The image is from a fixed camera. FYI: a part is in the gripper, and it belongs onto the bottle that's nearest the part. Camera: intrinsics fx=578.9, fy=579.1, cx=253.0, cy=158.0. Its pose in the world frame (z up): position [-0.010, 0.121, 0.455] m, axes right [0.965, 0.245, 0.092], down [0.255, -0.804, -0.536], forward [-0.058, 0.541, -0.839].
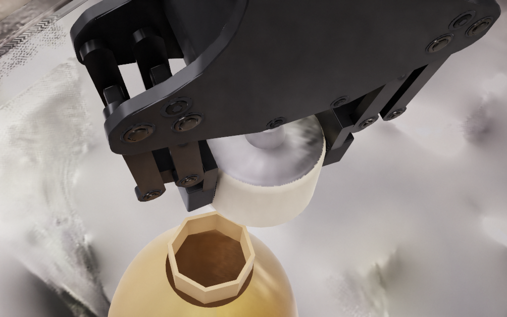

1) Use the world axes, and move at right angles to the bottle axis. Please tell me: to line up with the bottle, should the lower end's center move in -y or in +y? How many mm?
-y, 14 mm
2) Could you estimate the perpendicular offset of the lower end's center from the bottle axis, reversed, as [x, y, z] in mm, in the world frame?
[-10.4, -14.4, 0.0]
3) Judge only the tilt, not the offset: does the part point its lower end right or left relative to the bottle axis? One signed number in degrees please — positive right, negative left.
+1
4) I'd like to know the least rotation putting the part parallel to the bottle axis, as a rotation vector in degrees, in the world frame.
[1, 1, 0]
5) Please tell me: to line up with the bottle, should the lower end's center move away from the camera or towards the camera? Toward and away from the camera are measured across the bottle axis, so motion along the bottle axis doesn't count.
Towards
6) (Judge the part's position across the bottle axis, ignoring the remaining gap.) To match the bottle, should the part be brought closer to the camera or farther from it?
Closer
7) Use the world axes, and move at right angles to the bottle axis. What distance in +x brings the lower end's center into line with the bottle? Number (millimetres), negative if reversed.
-10
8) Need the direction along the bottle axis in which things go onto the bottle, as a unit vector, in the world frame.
[0.00, 0.00, -1.00]
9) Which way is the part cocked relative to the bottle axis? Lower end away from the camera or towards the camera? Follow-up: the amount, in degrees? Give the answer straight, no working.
Towards, 1°
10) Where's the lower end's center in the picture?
(257, 178)
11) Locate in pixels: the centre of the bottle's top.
(211, 249)
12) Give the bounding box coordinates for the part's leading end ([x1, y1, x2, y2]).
[201, 132, 314, 229]
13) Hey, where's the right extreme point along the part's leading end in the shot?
(314, 185)
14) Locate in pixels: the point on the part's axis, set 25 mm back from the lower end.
(265, 132)
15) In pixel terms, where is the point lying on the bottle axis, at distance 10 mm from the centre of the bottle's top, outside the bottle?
(212, 237)
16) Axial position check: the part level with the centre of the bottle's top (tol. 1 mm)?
No
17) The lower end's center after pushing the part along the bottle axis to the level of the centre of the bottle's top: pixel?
(249, 222)
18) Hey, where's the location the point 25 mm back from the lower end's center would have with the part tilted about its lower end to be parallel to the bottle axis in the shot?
(266, 133)
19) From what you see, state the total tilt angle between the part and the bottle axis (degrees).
1°
